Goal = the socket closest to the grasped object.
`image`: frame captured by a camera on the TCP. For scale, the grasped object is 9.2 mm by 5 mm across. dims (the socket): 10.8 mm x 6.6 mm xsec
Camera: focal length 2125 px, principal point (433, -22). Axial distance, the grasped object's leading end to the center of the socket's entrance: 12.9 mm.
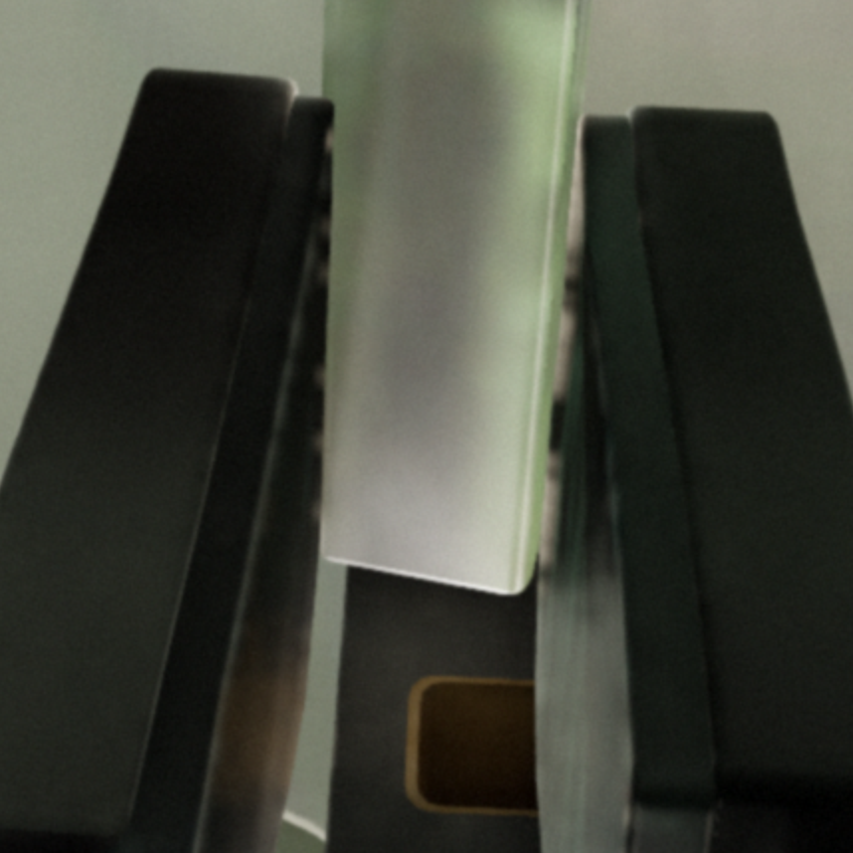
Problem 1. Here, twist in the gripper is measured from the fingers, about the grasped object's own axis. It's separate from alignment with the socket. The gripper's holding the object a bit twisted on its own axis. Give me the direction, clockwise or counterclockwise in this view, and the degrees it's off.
Clockwise, 11°
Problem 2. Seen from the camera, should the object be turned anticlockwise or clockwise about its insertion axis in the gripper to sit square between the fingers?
Anticlockwise
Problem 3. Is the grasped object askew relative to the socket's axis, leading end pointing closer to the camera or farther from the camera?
closer
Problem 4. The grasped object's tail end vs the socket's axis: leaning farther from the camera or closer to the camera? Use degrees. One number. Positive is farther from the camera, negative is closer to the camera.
+4
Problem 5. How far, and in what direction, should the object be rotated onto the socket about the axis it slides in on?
11 degrees counterclockwise
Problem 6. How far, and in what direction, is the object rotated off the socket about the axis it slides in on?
11 degrees clockwise
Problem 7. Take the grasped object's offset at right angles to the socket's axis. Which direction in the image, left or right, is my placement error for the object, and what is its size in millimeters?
Left, 5 mm
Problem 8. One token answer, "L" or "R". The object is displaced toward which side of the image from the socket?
L
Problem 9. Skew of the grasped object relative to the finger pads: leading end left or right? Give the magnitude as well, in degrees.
0°
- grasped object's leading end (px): (429, 541)
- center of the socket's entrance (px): (537, 746)
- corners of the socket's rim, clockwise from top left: (420, 680), (653, 691), (662, 816), (415, 804)
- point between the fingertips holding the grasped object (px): (440, 284)
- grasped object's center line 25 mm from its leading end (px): (457, 30)
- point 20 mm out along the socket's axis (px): (568, 428)
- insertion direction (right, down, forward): [-0.03, 0.84, 0.55]
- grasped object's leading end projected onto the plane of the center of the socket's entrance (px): (419, 737)
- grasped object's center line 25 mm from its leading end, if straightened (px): (452, 55)
